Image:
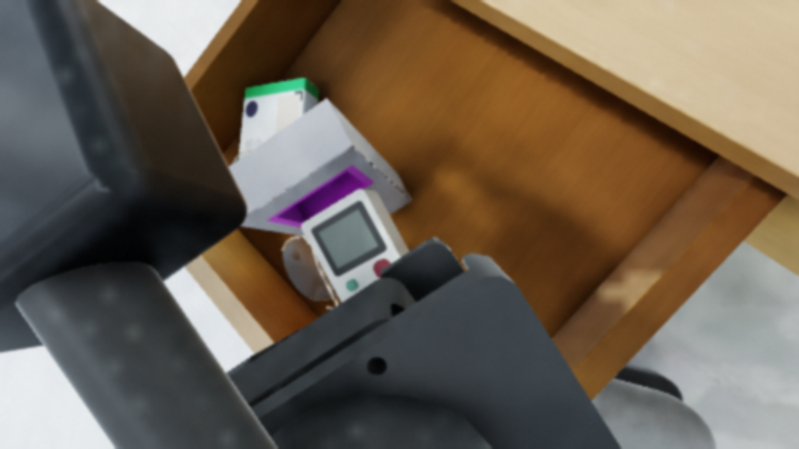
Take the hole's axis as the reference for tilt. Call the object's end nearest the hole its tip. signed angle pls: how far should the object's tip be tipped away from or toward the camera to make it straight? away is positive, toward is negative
+11°

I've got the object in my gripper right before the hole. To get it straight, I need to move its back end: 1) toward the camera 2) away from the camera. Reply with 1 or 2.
1

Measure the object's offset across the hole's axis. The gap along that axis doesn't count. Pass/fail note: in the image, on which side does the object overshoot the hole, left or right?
Right

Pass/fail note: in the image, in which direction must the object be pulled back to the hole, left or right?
Left

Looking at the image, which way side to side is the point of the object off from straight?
Left
